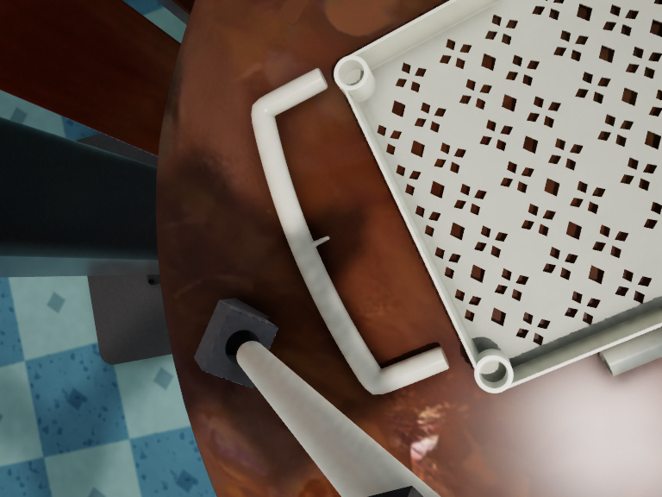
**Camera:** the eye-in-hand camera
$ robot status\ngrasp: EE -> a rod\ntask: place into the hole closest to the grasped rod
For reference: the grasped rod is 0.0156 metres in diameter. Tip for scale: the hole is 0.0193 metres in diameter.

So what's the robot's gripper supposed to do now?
Swing the rod's rear end 4° right and 4° toward the bottom of the picture, pivoting on its leading end. Move the rod 2.2 mm left and 2.4 mm toward the top of the picture. Then guide it straight in.
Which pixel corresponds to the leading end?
[251, 355]
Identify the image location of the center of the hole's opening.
[243, 347]
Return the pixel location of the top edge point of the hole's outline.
[242, 329]
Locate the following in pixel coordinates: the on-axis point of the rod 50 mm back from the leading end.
[268, 374]
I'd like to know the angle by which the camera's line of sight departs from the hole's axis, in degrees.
18°
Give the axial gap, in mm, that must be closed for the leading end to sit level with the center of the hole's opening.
9.9 mm
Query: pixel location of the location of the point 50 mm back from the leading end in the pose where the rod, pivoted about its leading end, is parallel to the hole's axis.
[276, 380]
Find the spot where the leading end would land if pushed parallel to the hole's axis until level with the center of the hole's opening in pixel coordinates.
[247, 351]
